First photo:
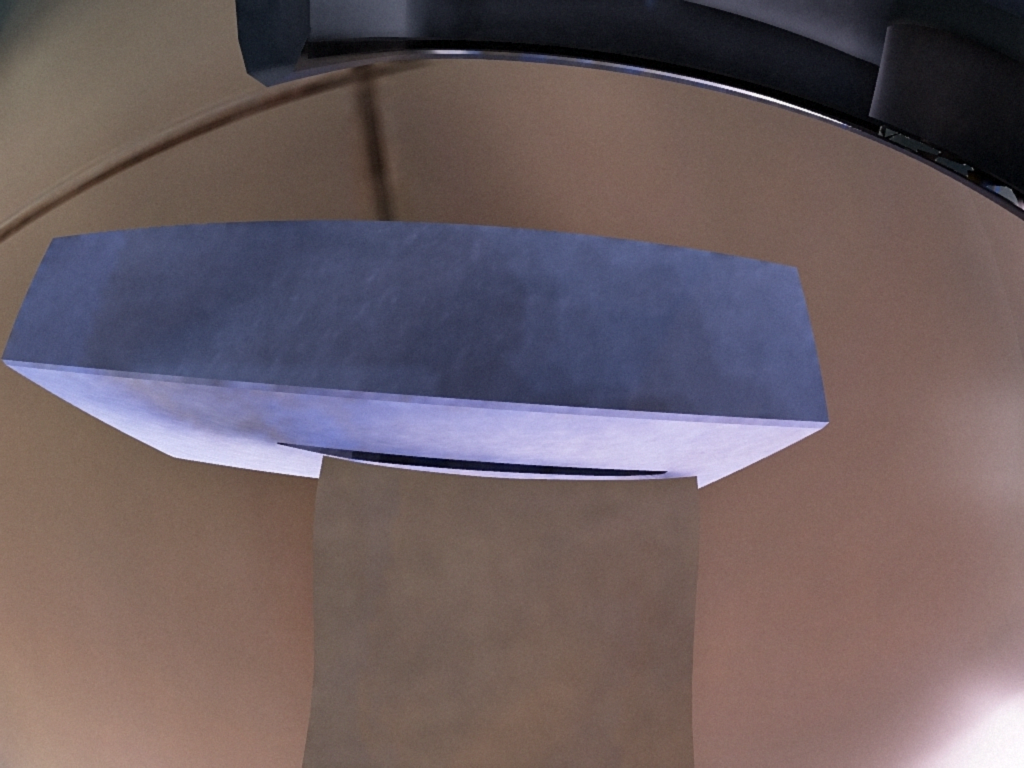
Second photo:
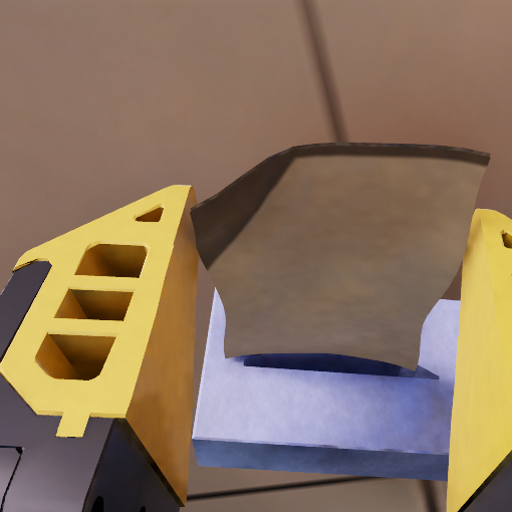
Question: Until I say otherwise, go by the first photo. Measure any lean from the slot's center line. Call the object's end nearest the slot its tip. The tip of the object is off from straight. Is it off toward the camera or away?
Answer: away
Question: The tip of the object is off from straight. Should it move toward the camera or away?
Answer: toward
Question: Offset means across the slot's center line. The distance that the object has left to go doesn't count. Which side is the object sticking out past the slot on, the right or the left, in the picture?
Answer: right
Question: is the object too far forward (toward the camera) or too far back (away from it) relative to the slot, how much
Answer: too far back, 0.9 mm
